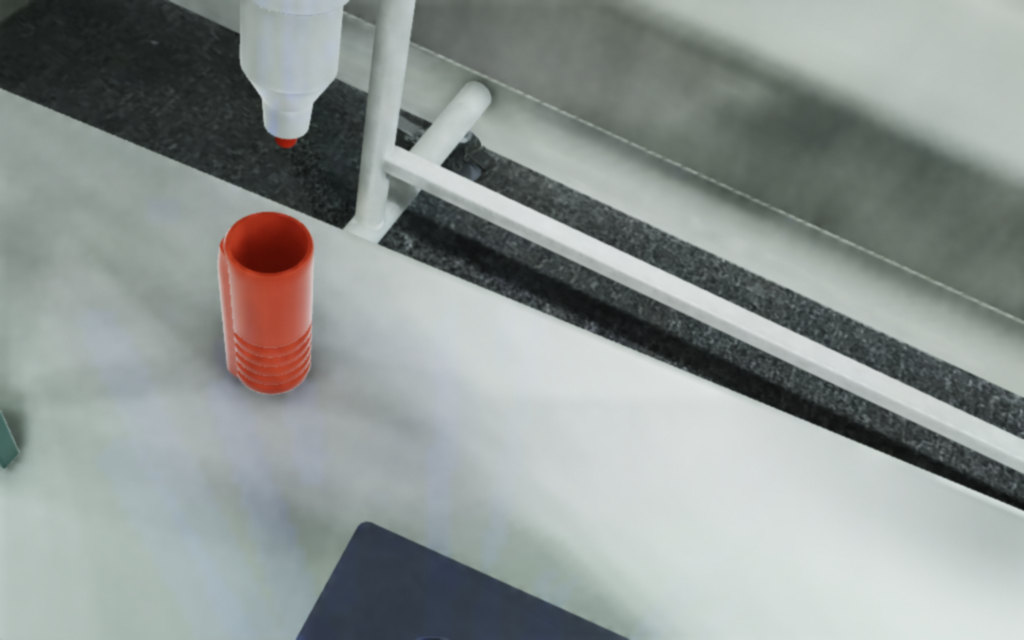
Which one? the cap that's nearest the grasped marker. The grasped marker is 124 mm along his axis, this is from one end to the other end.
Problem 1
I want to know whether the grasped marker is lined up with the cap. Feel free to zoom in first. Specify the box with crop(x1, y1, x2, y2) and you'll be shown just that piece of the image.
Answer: crop(90, 0, 500, 410)
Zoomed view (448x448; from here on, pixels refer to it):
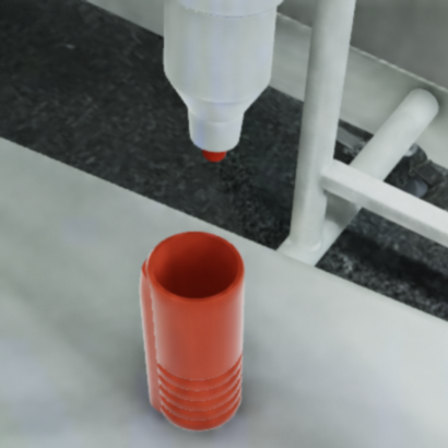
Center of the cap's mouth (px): (195, 266)
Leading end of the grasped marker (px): (213, 158)
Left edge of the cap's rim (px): (152, 265)
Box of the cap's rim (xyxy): [152, 235, 238, 299]
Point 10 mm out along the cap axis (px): (195, 228)
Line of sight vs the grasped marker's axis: 49 deg
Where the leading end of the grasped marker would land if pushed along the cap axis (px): (212, 289)
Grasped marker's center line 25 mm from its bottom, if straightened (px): (215, 21)
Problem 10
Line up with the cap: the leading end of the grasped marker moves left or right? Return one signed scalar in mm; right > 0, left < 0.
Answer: -2.8
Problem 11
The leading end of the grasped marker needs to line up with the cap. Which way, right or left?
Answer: Left
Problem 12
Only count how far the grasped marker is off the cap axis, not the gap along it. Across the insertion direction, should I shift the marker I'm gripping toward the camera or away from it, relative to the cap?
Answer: I should shift it away from the camera.
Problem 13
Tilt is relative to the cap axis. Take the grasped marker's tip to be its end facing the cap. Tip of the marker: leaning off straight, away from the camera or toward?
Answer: Toward
